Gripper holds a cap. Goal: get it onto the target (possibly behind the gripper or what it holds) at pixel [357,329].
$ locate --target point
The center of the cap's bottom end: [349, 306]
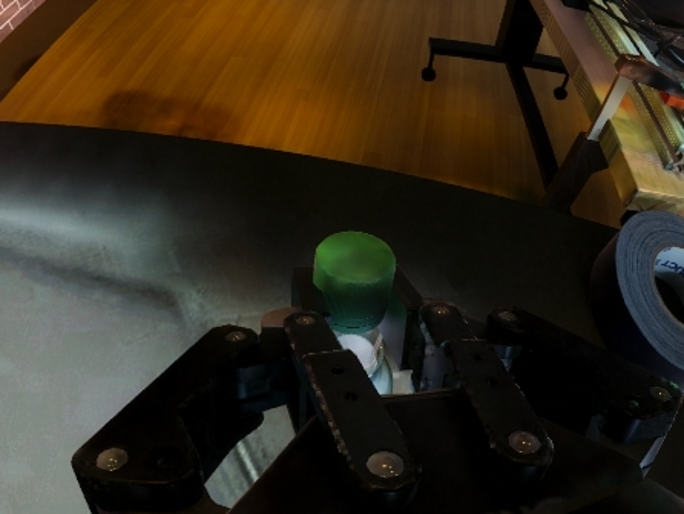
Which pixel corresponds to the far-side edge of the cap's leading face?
[354, 280]
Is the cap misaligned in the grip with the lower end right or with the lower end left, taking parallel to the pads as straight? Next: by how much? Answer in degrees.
Right, 1 degree
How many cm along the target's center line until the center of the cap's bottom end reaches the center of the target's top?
1.93 cm
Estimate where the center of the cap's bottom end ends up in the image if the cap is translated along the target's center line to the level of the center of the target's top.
[345, 328]
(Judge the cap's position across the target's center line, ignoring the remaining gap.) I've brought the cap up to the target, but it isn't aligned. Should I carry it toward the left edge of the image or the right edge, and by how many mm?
The right edge, 4.3 mm
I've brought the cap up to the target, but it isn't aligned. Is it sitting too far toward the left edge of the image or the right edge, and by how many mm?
The left edge, 4.3 mm
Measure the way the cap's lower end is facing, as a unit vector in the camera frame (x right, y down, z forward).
[0.00, 0.70, 0.72]
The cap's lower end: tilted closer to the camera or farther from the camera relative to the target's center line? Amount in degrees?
Closer, 17 degrees
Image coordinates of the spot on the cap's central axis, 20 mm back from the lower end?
[355, 262]
